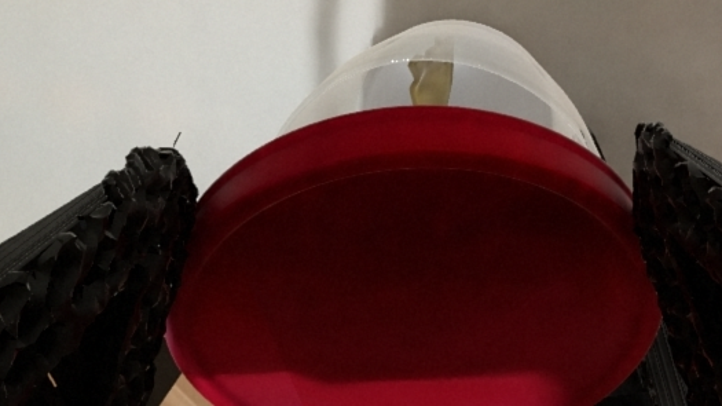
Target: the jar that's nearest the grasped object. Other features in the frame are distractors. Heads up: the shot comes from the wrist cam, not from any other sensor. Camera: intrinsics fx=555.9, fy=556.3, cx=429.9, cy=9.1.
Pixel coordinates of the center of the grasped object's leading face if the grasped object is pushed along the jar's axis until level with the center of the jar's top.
[428, 235]
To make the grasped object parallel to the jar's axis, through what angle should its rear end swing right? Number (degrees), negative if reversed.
-12
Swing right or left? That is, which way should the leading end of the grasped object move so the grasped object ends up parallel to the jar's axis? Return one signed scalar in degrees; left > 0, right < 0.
-12
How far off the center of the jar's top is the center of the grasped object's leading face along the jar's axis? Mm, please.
21.0 mm
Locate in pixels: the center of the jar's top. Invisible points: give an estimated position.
[430, 234]
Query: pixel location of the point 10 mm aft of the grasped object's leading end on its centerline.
[419, 337]
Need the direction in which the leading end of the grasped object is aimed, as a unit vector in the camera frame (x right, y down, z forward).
[-0.05, -0.47, 0.88]
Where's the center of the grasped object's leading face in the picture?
[417, 290]
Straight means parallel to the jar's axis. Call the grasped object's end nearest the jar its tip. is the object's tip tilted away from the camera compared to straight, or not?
no
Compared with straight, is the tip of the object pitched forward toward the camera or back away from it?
The tip is pitched forward toward the camera.
